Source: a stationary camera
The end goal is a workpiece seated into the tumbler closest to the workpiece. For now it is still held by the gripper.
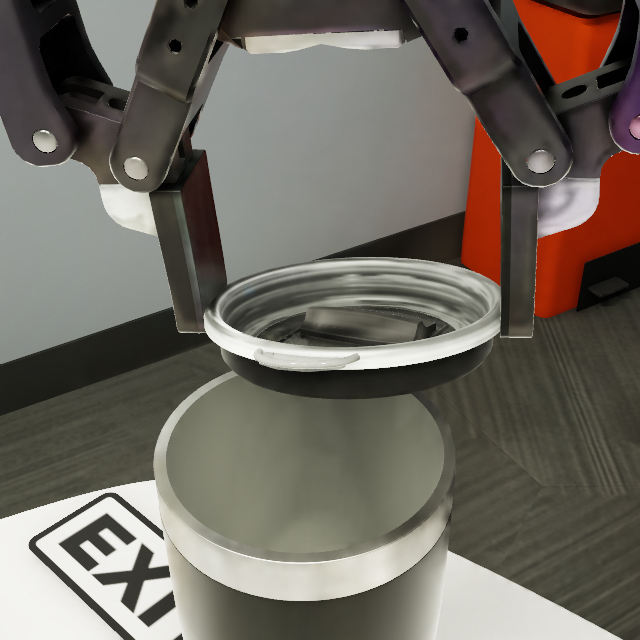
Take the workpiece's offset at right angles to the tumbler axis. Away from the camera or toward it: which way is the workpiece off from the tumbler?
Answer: away
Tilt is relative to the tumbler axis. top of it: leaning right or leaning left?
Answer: left
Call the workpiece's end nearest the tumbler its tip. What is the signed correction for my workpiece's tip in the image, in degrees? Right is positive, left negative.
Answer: -2°
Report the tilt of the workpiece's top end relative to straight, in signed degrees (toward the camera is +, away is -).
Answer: -16°
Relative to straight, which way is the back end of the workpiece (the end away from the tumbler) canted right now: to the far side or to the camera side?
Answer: Far side
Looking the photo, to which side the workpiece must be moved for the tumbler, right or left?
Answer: Left
